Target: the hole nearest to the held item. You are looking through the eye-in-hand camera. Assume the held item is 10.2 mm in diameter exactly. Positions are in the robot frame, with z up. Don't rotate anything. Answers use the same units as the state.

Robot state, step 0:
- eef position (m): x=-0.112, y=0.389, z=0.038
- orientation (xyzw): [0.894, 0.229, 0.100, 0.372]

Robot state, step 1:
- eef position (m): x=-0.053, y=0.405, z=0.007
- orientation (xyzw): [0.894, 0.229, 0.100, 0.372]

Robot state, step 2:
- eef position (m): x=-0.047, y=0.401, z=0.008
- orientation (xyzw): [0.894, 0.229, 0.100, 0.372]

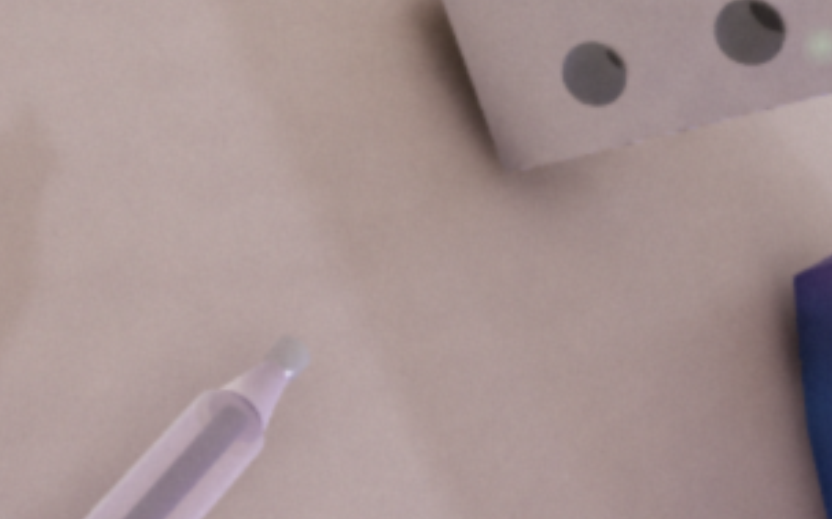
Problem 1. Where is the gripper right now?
x=-0.047, y=0.401, z=0.008

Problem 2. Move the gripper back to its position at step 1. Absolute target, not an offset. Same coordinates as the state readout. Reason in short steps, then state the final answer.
Now at x=-0.047, y=0.401, z=0.008
Move by x=-0.006, y=0.004, z=-0.001
x: -0.047 - 0.006 = -0.053
y: 0.401 + 0.004 = 0.405
z: 0.008 - 0.001 = 0.007
=> x=-0.053, y=0.405, z=0.007

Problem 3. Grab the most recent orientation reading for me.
[0.894, 0.229, 0.100, 0.372]

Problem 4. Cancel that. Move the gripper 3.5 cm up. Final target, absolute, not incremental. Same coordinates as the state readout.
x=-0.047, y=0.401, z=0.043
